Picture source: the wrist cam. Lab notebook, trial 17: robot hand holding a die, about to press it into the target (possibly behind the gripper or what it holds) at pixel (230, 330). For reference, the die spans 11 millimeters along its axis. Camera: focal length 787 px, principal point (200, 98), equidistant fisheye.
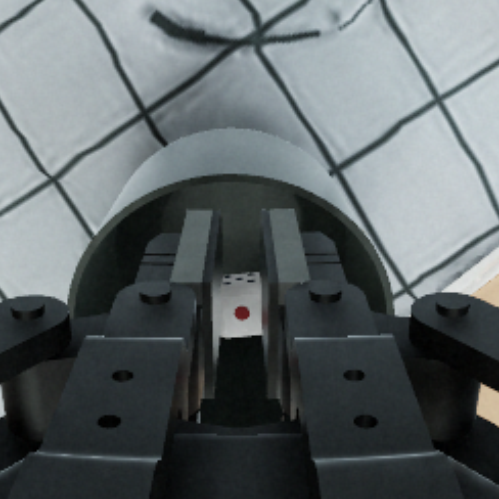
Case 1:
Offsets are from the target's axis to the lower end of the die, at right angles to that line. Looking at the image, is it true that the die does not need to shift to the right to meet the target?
Yes
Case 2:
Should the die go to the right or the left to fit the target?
It should go to the left.
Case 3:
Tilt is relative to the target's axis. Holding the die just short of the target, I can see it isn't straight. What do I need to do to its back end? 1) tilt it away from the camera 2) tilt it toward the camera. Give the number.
1
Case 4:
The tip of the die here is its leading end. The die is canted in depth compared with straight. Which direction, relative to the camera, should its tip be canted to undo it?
Toward the camera
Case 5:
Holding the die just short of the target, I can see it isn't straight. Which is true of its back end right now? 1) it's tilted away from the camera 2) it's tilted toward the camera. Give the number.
2
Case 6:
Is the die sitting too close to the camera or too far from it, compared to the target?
Too close
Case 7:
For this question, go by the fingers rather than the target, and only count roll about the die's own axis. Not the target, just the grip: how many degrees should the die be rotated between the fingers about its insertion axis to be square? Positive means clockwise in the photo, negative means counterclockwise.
6°
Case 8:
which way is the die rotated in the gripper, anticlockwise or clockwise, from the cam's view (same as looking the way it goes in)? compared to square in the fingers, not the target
anticlockwise
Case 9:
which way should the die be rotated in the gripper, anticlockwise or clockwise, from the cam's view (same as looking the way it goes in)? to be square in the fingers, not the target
clockwise
